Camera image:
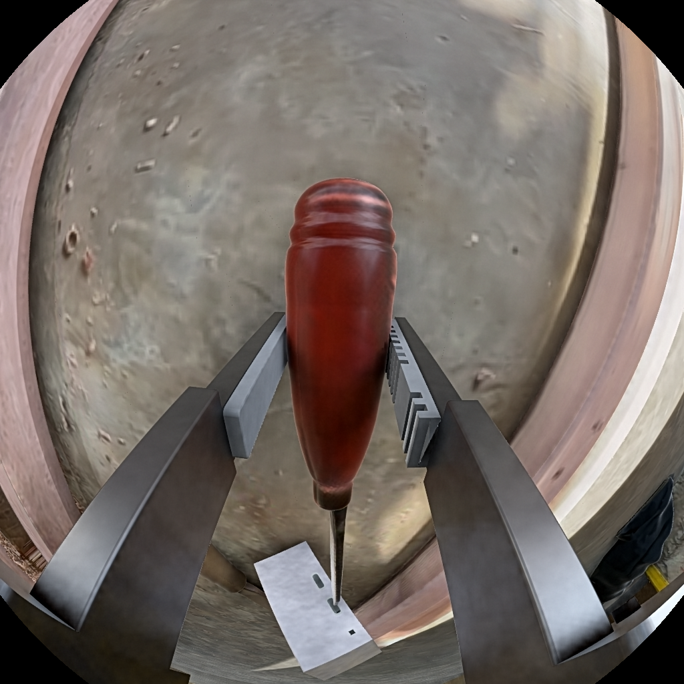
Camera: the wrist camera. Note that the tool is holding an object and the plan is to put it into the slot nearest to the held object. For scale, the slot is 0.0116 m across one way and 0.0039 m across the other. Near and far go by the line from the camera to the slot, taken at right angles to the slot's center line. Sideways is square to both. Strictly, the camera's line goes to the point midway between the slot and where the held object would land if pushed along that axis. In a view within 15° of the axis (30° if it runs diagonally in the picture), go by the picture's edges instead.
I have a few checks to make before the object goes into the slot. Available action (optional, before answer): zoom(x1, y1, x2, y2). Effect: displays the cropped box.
zoom(270, 540, 370, 640)
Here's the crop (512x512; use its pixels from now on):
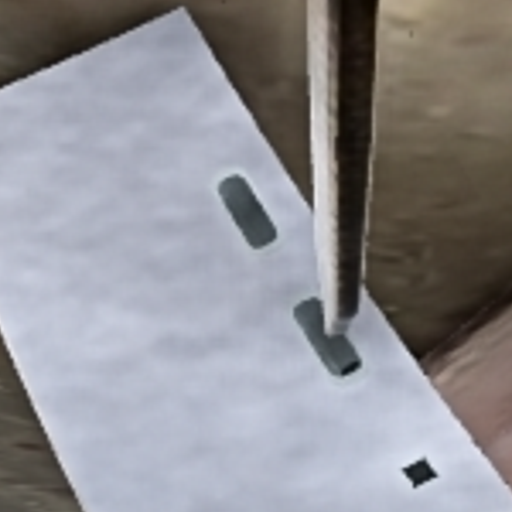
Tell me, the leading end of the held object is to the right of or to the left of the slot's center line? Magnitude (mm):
1.4 mm right
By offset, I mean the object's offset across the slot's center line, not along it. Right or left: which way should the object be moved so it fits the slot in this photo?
left
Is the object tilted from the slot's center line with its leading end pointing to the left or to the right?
left
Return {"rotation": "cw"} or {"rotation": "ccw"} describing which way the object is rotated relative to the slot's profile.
{"rotation": "cw"}
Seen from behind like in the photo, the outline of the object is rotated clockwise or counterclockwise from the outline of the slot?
clockwise
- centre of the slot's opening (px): [326, 337]
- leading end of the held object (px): [336, 331]
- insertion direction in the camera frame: [0.21, 0.93, 0.29]
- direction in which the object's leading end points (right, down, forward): [-0.03, 0.98, 0.19]
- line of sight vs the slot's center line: 24.9°
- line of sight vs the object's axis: 27.6°
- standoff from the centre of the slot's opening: 1.7 mm
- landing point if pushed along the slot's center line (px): [340, 336]
